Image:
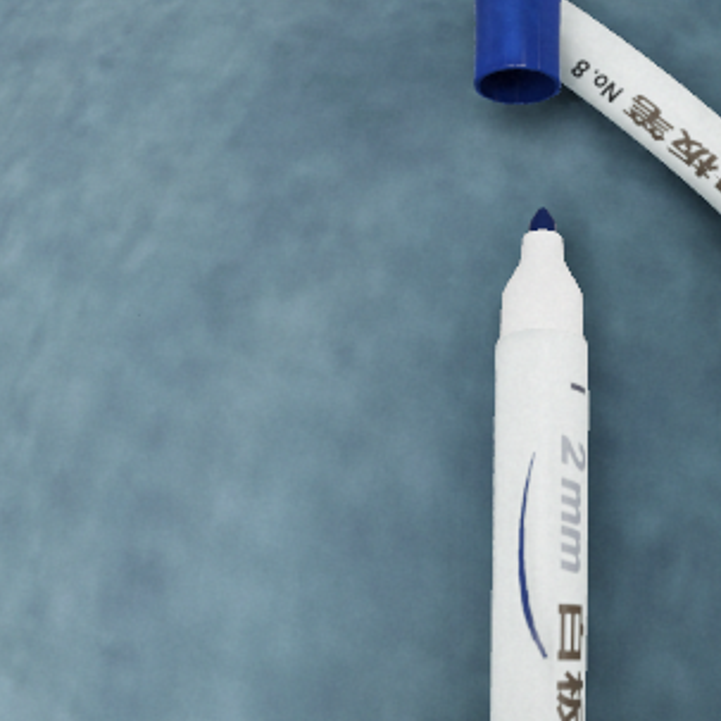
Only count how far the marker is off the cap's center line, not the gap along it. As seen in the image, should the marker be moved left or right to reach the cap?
Left
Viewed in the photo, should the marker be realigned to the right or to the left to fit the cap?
Left
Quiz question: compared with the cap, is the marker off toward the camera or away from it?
Away from it
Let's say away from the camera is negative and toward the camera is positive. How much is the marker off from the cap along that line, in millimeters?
-2 mm
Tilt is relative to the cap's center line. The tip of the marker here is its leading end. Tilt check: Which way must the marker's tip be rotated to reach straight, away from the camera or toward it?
The tip must be rotated 10° toward the camera.
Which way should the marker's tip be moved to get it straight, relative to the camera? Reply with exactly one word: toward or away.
toward
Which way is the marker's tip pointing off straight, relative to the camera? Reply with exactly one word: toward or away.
away
